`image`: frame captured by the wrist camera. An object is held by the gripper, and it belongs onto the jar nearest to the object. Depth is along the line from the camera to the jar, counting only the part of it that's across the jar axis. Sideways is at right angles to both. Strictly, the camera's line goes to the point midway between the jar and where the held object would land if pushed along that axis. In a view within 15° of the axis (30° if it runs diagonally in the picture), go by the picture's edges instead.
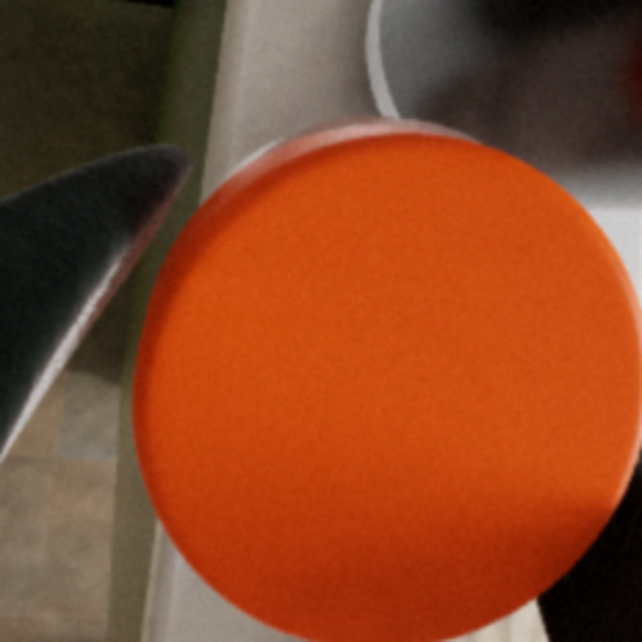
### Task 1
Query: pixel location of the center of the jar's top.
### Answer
x=400, y=297

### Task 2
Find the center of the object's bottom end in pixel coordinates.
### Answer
x=373, y=352

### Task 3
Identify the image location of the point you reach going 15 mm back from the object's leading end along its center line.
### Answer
x=401, y=394

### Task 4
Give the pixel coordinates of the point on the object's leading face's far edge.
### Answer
x=565, y=435

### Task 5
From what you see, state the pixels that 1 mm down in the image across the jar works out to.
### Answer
7.2

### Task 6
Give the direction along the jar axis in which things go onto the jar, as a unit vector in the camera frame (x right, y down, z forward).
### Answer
[-0.23, 0.05, 0.97]

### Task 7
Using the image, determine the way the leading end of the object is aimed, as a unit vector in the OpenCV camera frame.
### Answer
[-0.16, -0.09, 0.98]

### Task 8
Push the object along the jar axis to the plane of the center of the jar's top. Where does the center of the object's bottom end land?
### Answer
x=343, y=334

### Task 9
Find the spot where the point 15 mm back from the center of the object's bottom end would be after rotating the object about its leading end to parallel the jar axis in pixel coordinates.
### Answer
x=410, y=374

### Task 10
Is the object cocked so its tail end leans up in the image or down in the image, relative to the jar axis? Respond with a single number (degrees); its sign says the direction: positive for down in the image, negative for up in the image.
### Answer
8.9

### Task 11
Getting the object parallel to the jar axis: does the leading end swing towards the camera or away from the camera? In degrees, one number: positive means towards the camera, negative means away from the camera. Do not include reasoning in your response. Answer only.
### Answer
0.3

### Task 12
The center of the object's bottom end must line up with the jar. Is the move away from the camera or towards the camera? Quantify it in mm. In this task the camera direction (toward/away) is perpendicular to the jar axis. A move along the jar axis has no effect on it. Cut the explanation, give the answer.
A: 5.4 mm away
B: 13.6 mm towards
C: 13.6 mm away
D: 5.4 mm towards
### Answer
A
